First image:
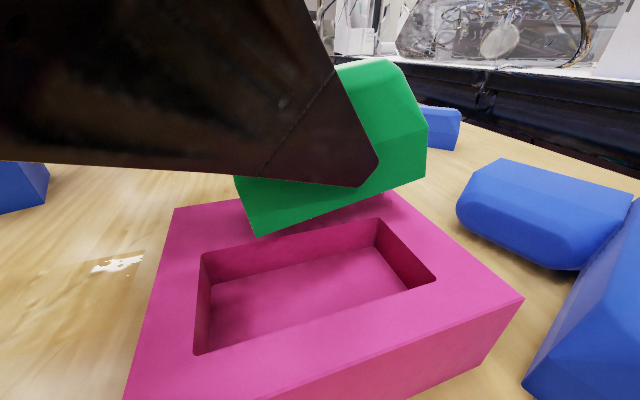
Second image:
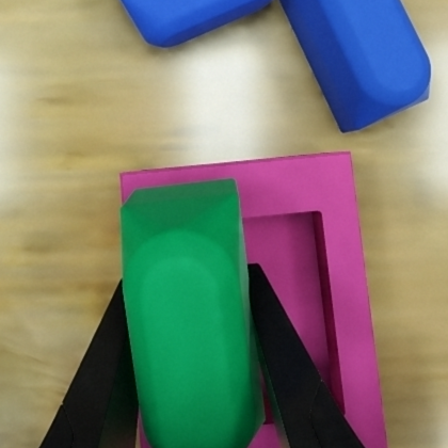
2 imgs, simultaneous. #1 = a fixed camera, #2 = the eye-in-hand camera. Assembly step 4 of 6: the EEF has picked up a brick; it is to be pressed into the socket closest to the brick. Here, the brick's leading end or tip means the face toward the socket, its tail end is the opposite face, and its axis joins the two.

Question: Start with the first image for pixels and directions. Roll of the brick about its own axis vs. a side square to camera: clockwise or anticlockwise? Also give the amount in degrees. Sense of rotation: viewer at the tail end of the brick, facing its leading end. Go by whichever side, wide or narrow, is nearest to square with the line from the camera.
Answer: anticlockwise, 18.1°
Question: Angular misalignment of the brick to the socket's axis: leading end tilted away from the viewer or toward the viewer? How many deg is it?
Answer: away, 1.2°
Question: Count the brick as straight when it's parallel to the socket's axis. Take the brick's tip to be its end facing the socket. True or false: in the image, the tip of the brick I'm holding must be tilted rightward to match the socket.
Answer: False
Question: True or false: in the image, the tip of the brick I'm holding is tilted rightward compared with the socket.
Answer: True
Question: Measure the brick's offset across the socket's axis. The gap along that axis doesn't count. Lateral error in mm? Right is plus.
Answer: 5.4 mm
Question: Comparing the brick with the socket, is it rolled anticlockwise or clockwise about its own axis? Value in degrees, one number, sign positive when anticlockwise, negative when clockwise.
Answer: 1.5
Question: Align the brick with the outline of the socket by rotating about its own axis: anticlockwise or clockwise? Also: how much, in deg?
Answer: clockwise, 1.5°
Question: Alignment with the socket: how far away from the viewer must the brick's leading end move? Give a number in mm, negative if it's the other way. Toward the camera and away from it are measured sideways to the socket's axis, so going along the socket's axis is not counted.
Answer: -30.7
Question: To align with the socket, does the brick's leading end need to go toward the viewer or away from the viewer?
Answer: toward
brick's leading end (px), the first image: (330, 186)
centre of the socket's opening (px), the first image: (313, 266)
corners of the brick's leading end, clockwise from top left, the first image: (245, 194), (379, 151), (427, 176), (255, 238)
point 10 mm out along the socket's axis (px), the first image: (313, 241)
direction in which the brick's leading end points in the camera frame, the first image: [0.17, 0.83, 0.53]
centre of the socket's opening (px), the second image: (282, 316)
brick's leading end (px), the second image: (196, 284)
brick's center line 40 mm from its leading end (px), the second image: (188, 366)
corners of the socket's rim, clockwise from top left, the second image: (221, 219), (321, 210), (345, 416), (241, 426)
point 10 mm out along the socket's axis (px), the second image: (287, 327)
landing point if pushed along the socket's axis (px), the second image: (197, 275)
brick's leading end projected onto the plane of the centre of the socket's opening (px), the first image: (329, 211)
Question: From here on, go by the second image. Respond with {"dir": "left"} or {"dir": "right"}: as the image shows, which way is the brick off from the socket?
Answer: {"dir": "left"}
